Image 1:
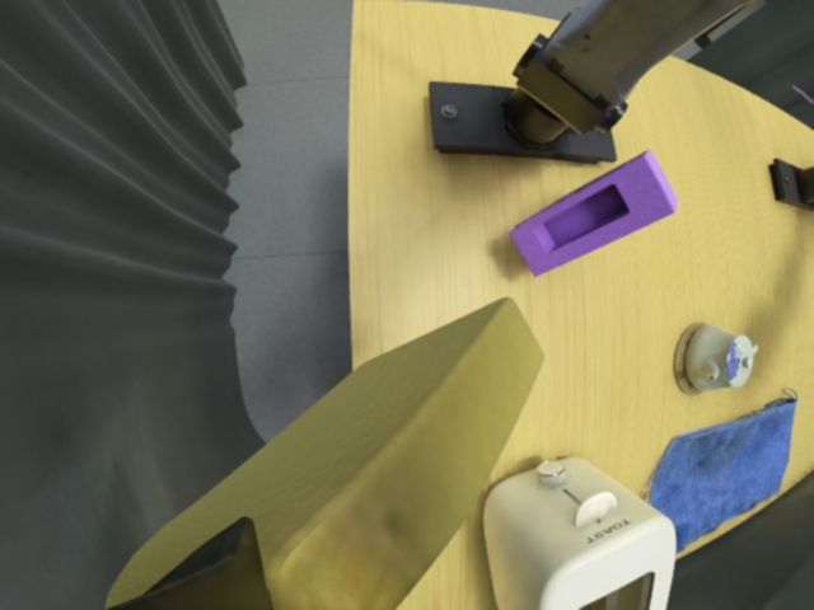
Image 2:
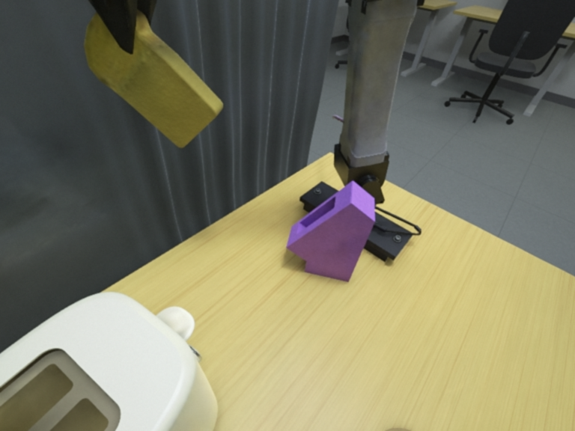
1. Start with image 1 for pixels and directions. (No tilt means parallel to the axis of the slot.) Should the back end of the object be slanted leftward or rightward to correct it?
It should be slanted leftward.
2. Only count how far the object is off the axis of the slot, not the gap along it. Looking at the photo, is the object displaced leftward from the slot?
No
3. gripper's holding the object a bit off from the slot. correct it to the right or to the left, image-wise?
to the left
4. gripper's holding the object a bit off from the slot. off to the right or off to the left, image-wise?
to the right
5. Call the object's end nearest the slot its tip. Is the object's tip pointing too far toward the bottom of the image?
Yes
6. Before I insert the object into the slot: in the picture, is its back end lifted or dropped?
Lifted
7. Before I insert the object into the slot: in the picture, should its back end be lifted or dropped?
Dropped
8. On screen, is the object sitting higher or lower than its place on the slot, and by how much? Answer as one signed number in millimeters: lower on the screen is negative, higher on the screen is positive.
+4 mm
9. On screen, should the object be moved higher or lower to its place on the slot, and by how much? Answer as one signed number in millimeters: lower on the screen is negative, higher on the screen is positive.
-4 mm
